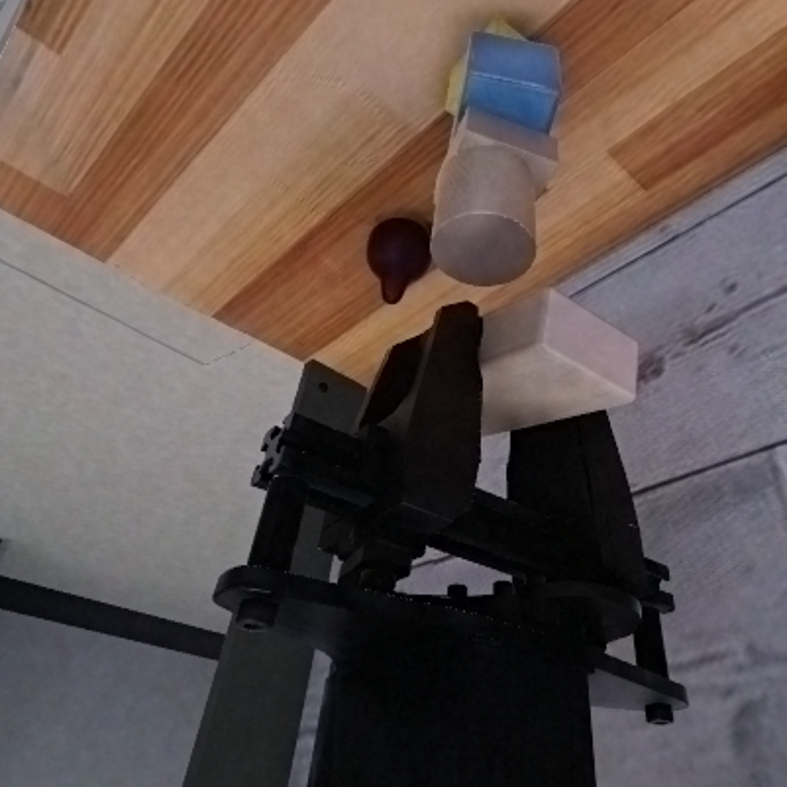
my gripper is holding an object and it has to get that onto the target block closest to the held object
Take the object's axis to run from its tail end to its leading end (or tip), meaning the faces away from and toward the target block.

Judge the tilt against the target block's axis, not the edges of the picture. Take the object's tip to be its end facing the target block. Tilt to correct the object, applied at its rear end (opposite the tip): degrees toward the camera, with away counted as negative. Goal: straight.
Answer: 11°
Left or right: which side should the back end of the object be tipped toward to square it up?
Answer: Right
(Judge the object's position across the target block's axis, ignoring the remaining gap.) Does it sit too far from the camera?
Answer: Yes.
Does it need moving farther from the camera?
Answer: No.
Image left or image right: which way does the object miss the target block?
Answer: Image right
